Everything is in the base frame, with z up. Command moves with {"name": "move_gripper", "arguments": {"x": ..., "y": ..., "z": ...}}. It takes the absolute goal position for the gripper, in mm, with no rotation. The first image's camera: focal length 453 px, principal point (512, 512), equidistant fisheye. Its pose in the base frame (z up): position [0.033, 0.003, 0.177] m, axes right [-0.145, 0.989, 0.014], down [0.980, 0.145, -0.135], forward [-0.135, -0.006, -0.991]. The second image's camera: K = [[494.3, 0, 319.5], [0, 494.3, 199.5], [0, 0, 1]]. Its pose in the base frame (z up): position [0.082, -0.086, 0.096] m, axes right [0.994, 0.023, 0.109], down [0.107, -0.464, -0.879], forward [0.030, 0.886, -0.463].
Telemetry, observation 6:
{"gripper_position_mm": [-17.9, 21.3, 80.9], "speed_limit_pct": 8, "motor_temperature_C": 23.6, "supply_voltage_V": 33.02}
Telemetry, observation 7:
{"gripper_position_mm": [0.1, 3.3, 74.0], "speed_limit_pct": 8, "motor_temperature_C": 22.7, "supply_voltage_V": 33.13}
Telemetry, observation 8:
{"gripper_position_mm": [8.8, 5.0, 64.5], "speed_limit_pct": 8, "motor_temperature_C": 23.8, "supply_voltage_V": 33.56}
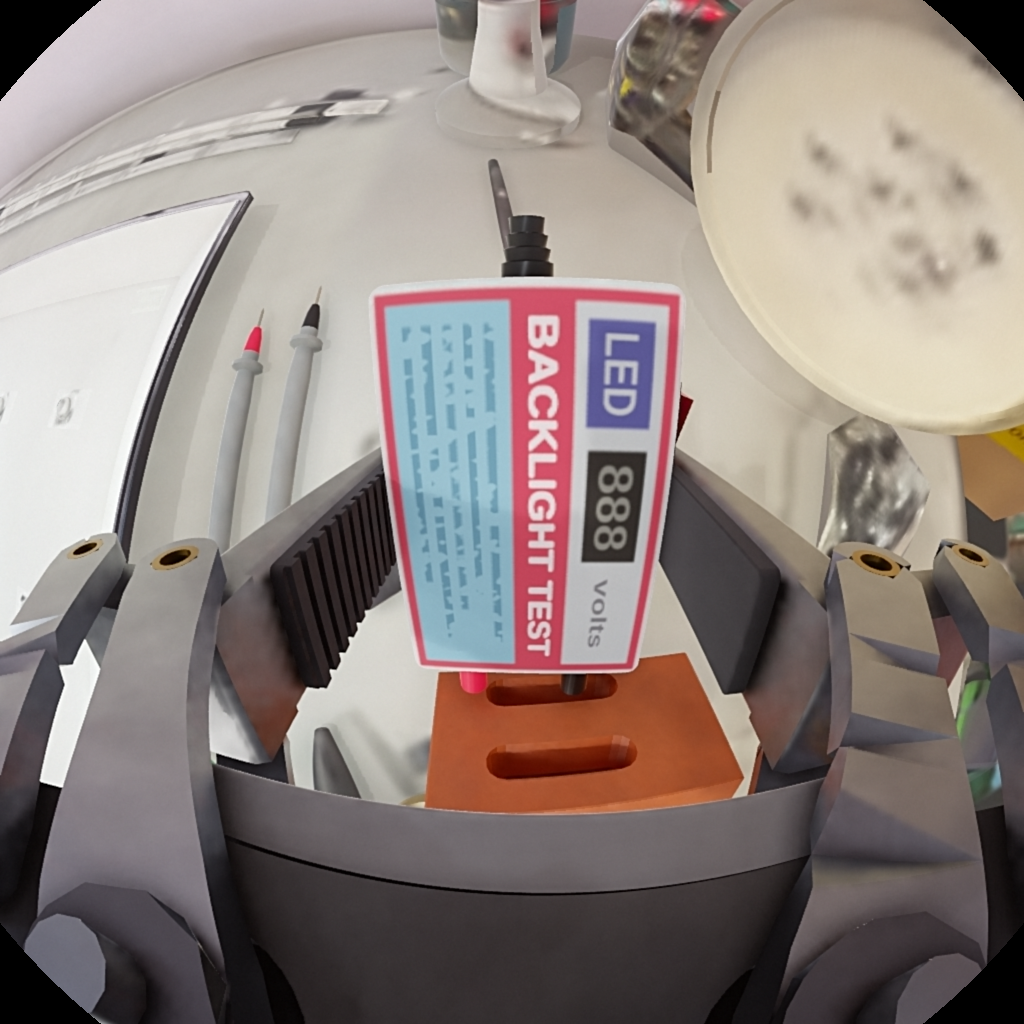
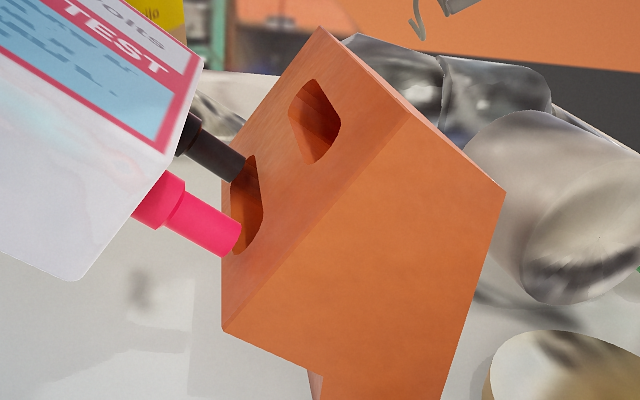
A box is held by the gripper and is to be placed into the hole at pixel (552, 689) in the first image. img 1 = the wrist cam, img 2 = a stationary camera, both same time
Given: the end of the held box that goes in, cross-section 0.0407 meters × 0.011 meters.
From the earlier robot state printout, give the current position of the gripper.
[8.8, 5.0, 64.5]
